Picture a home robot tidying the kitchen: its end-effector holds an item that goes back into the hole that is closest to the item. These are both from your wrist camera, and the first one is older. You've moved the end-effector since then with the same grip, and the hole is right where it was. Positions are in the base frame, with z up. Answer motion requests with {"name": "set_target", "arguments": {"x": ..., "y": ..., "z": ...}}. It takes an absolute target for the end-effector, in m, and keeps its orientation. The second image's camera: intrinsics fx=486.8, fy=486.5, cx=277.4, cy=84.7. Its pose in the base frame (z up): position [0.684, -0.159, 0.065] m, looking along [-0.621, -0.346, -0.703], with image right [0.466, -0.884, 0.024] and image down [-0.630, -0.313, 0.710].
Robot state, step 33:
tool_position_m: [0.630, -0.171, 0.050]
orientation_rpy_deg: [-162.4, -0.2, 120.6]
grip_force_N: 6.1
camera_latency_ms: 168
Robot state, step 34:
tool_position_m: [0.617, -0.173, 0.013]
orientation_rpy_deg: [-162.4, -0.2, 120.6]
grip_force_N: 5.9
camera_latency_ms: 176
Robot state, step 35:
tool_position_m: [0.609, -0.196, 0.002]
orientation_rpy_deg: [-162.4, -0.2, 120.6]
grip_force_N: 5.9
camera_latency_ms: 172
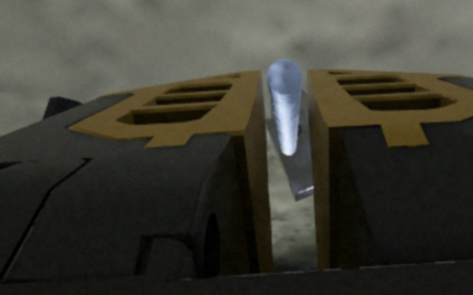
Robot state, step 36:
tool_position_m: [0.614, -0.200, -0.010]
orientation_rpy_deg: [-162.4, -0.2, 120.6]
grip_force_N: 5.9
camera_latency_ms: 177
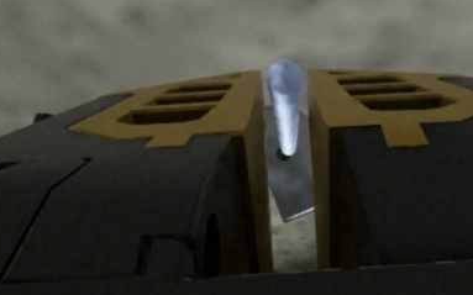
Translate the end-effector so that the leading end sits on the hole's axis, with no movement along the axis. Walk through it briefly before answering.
Now at [0.614, -0.200, -0.010]
Move by [0.000, 0.003, -0.002]
x: 0.614 + 0.000 = 0.614
y: -0.200 + 0.003 = -0.197
z: -0.010 - 0.002 = -0.012
=> {"name": "set_target", "arguments": {"x": 0.614, "y": -0.197, "z": -0.012}}
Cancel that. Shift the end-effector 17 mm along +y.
{"name": "set_target", "arguments": {"x": 0.614, "y": -0.183, "z": -0.010}}
